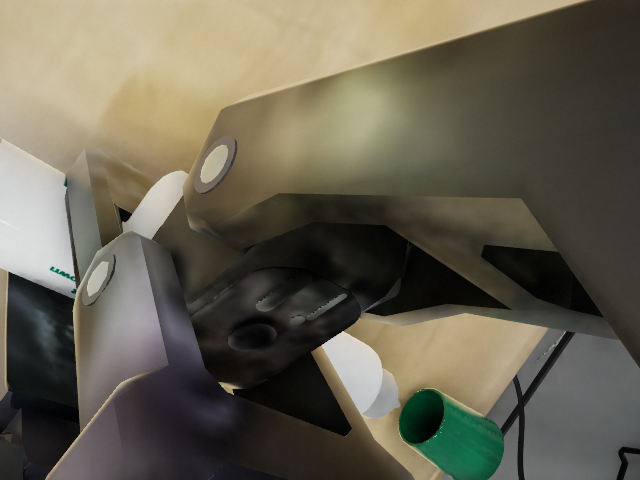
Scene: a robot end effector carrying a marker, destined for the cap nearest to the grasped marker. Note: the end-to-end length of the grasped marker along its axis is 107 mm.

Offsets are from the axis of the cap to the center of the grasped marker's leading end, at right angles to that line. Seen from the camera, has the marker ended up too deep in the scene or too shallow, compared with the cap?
Too deep
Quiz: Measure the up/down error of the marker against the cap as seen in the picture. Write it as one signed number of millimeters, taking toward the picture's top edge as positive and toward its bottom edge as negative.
-1 mm
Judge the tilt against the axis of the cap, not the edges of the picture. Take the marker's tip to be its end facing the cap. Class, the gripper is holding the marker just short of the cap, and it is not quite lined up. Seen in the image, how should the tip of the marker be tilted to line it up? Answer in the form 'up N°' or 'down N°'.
down 4.3°
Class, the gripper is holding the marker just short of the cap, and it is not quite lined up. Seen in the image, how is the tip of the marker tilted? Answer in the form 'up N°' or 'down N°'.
up 4.3°
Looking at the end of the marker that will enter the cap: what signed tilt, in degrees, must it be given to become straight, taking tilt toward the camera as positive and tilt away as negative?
4.7°
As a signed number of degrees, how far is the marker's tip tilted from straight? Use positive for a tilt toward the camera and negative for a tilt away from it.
-4.7°
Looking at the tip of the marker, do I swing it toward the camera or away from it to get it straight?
Toward
